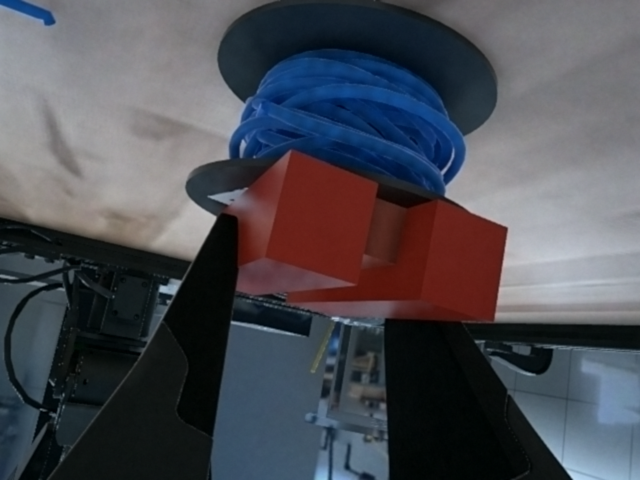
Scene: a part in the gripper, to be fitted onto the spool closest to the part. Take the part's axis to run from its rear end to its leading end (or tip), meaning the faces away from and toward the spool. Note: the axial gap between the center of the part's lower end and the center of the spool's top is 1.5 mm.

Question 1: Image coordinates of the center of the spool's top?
(330,223)
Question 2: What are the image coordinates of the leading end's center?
(336,220)
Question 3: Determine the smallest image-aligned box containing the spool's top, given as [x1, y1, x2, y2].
[184, 167, 479, 259]
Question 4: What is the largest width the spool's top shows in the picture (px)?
299
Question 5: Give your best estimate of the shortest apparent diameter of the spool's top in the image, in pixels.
76
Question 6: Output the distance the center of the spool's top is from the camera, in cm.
13.4 cm
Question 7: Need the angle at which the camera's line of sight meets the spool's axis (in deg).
75.8
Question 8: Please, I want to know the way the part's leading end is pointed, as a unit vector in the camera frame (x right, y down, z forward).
[0.21, -0.95, 0.21]
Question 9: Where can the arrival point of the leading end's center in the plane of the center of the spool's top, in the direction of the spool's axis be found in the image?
(337,214)
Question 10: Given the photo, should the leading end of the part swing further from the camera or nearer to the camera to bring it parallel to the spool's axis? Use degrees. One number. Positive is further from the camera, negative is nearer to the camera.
0.0
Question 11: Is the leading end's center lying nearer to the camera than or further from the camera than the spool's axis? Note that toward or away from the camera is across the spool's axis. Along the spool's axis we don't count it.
Nearer
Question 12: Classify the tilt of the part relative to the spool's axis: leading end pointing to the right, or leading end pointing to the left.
Right
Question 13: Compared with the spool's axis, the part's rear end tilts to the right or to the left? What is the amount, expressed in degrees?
2.2° left
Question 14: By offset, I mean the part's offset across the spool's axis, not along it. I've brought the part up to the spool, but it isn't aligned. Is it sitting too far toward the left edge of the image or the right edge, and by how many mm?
The right edge, 1.3 mm
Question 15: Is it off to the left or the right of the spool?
right
